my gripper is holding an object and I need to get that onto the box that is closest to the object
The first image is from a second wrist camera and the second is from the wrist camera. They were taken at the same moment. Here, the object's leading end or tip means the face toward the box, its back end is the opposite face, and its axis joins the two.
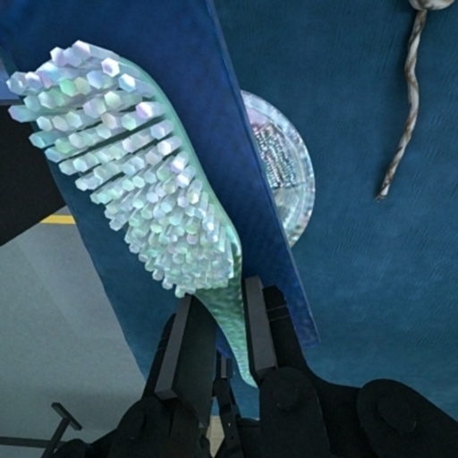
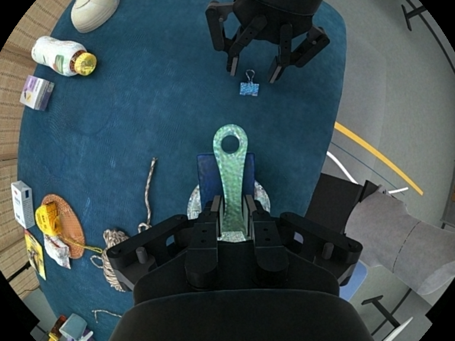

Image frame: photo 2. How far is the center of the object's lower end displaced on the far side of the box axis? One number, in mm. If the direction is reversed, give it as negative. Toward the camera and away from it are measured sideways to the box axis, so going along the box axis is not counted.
-21
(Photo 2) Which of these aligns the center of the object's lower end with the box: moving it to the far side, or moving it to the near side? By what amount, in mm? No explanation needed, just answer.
21 mm to the far side
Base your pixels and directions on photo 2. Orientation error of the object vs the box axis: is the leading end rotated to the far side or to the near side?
Far side
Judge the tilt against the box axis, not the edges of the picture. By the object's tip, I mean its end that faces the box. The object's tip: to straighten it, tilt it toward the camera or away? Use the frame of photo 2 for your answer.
Toward, by 1.5°.
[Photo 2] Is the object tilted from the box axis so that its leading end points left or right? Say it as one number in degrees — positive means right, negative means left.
+1.3
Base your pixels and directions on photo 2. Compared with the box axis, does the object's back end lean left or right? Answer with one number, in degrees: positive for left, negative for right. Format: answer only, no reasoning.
+1.3
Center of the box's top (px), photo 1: [209, 238]
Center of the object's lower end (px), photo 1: [221, 288]
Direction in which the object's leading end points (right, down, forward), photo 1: [0.03, -0.53, 0.85]
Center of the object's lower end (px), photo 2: [232, 213]
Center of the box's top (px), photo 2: [229, 231]
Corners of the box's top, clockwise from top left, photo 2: [195, 154], [254, 151], [253, 283], [209, 286]
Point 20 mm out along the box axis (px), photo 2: [231, 242]
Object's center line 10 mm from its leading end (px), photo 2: [233, 217]
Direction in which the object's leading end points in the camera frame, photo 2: [-0.04, -0.13, 0.99]
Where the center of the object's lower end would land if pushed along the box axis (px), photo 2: [232, 212]
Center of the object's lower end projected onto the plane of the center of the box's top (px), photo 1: [222, 280]
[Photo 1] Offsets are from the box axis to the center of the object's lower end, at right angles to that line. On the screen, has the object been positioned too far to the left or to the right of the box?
It has been positioned too far to the right.
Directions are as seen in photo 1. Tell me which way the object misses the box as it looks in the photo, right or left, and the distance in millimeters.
Right, 8 millimeters
